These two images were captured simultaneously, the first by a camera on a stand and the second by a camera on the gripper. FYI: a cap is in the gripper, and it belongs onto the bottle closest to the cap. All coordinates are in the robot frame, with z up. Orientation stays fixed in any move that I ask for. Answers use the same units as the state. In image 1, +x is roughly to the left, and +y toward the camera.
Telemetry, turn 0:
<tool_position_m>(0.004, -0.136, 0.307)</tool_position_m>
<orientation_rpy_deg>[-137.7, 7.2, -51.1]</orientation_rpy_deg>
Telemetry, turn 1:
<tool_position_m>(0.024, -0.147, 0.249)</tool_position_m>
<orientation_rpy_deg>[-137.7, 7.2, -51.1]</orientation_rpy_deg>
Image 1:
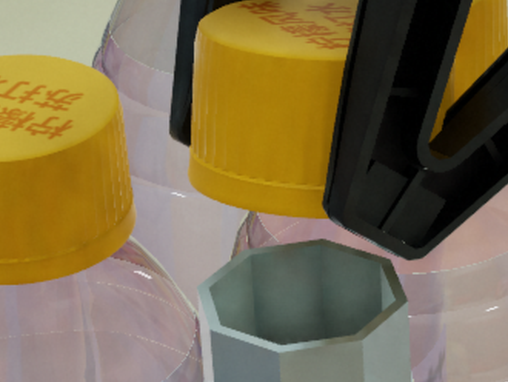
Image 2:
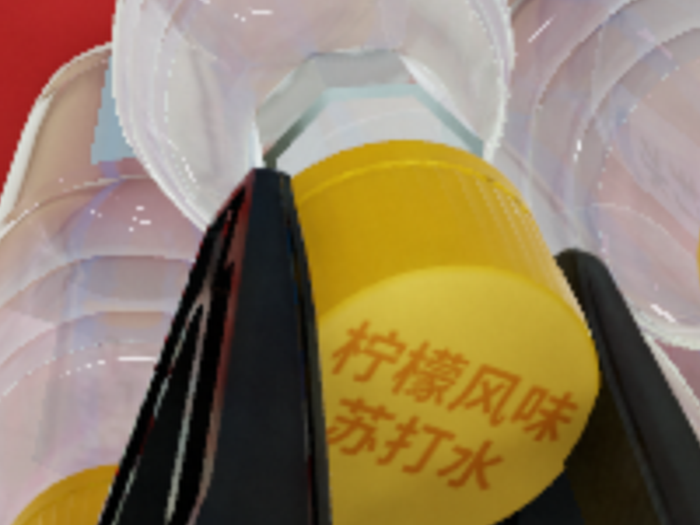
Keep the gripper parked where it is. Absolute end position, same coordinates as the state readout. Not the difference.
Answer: (0.024, -0.147, 0.249)
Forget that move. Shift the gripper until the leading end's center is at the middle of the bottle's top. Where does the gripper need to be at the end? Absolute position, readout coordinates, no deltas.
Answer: (0.027, -0.145, 0.234)
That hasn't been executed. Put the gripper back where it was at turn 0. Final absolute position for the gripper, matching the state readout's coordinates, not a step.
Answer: (0.004, -0.136, 0.307)
